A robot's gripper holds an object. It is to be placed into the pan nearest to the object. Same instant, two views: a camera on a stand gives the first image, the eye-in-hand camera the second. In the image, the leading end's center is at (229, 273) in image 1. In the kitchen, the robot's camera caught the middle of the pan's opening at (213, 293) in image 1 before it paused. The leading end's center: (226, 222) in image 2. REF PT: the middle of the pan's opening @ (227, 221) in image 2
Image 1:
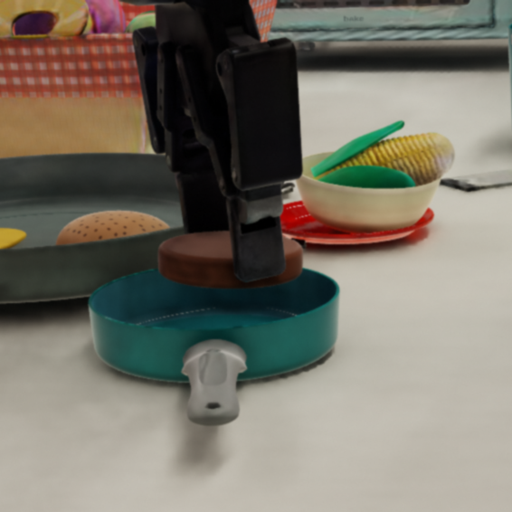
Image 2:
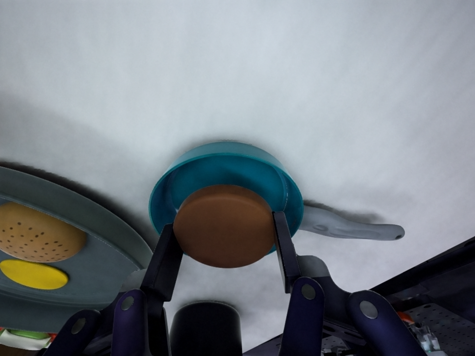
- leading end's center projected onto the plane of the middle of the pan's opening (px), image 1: (230, 291)
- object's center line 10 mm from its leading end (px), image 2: (225, 234)
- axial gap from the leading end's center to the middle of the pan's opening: 8.5 mm
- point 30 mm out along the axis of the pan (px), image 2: (226, 259)
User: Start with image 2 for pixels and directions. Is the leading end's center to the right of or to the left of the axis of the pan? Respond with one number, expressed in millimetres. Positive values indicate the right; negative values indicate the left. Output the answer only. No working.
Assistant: -0.9
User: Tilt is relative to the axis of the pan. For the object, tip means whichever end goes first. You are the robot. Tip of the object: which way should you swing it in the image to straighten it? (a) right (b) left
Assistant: b
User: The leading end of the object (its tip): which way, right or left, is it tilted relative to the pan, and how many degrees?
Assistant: Right, 2°
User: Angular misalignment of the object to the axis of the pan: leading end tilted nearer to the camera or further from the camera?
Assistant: further
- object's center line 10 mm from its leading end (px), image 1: (230, 251)
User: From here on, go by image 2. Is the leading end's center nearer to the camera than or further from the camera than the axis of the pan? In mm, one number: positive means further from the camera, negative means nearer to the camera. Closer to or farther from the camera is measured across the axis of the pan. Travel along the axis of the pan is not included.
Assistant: -8.0
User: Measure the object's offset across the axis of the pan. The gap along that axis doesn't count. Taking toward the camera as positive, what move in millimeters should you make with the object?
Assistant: -8.0 mm
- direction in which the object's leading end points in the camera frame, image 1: [0.01, 0.96, 0.26]
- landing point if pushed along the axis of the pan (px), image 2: (226, 213)
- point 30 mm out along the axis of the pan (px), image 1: (210, 229)
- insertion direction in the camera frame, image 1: [0.07, 0.95, 0.29]
